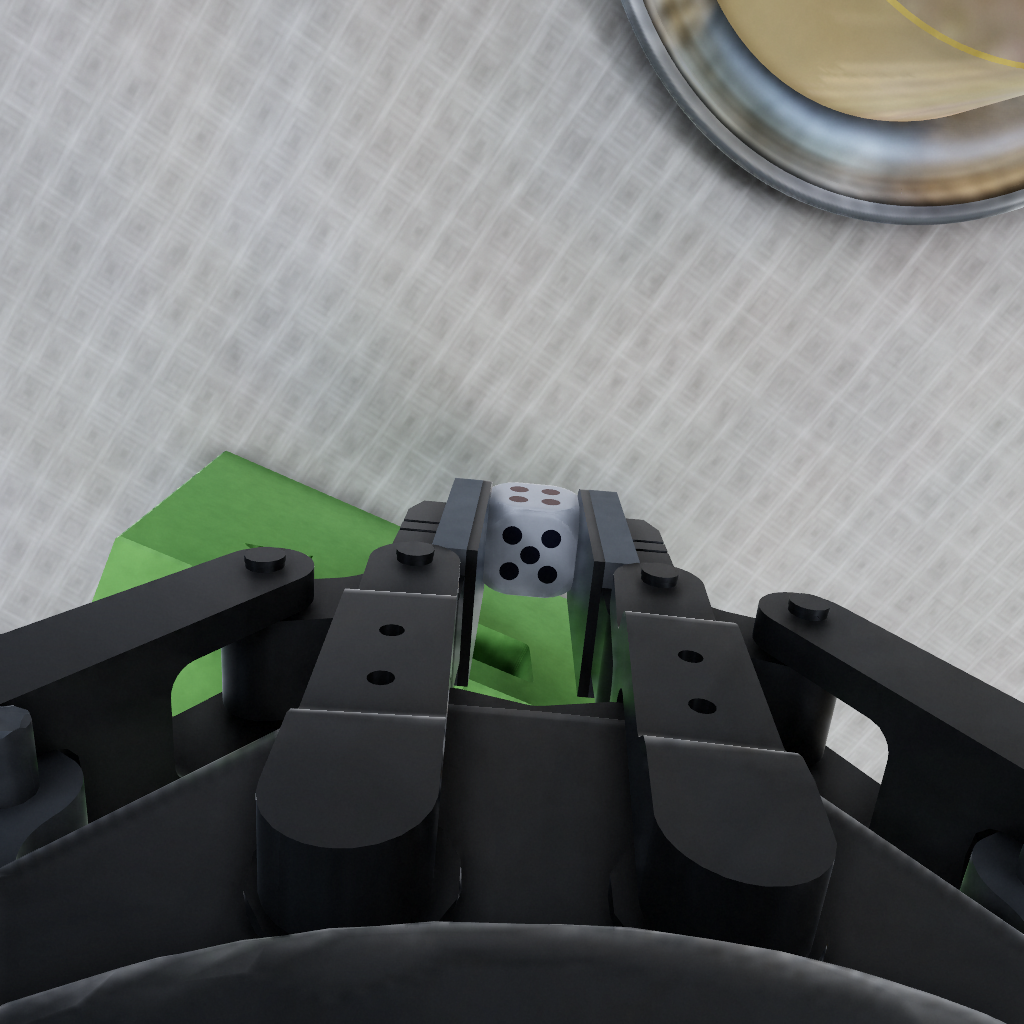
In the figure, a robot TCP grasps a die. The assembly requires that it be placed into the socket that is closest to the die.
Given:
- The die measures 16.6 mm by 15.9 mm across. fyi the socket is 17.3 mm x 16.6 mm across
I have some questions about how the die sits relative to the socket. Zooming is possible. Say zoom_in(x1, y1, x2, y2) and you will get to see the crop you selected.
zoom_in(340, 440, 680, 780)
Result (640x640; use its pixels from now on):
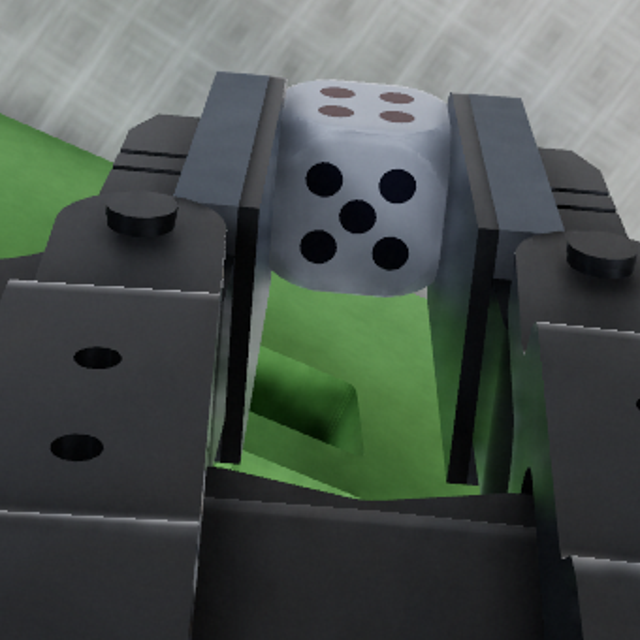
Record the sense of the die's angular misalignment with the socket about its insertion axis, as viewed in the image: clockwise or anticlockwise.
clockwise
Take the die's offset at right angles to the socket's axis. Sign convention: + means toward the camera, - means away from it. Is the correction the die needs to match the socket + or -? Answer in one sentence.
The correction is -.
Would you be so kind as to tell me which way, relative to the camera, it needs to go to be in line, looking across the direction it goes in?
Away from the camera
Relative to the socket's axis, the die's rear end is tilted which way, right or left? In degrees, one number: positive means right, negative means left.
-20
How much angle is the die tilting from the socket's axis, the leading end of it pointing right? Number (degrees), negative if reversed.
20
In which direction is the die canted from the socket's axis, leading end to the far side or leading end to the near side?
Far side
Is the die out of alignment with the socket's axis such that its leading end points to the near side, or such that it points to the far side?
Far side
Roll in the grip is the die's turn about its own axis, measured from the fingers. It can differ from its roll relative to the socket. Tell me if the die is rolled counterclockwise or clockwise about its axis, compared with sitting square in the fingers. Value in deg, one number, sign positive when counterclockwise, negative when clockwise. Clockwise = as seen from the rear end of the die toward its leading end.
0
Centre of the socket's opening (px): (285,389)
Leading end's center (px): (351,264)
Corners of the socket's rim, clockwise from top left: (211,324), (355,385), (365,459), (206,393)
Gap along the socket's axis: 16.5 mm
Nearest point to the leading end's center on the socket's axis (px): (355,253)
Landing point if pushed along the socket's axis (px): (279,402)
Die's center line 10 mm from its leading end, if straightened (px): (396,176)
